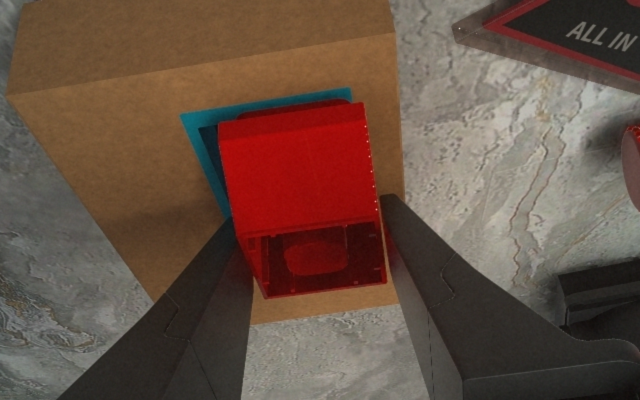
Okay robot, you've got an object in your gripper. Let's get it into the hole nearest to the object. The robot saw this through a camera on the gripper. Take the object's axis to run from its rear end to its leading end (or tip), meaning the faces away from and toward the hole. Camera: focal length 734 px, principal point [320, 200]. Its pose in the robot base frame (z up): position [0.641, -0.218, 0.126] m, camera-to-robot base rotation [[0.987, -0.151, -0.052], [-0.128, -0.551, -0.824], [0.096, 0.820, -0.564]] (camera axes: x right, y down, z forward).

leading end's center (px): [310, 179]
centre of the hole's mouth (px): [291, 196]
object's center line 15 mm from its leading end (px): [314, 229]
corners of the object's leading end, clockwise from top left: [231, 112], [351, 94], [370, 231], [278, 243]
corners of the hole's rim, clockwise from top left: [197, 127], [340, 104], [363, 248], [254, 264]
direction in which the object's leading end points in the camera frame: [-0.08, -0.83, 0.56]
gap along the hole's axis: 1.2 mm
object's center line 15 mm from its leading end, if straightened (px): [315, 229]
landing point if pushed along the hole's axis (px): [309, 175]
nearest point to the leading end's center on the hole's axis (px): [291, 200]

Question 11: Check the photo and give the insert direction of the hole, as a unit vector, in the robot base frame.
[0.00, 0.00, -1.00]

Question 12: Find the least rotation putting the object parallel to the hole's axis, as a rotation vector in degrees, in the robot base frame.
[0, 1, 0]

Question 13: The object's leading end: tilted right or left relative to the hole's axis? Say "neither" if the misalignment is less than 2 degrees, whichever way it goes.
neither

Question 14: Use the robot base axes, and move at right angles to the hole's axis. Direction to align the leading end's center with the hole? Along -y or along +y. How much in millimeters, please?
-y, 7.9 mm

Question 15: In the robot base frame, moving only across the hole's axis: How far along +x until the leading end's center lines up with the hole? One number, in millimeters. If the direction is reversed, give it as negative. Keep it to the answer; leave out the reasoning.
-6.0

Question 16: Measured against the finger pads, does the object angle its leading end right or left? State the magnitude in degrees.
right, 0.4 degrees

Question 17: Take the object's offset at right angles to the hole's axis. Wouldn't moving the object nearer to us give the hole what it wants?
No

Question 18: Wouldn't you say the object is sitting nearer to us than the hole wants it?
Yes

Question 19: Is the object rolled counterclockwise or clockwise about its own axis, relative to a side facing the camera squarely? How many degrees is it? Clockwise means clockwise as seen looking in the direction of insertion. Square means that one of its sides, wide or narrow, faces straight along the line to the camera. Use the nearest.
counterclockwise, 5.4 degrees
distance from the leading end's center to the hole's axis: 9.9 mm
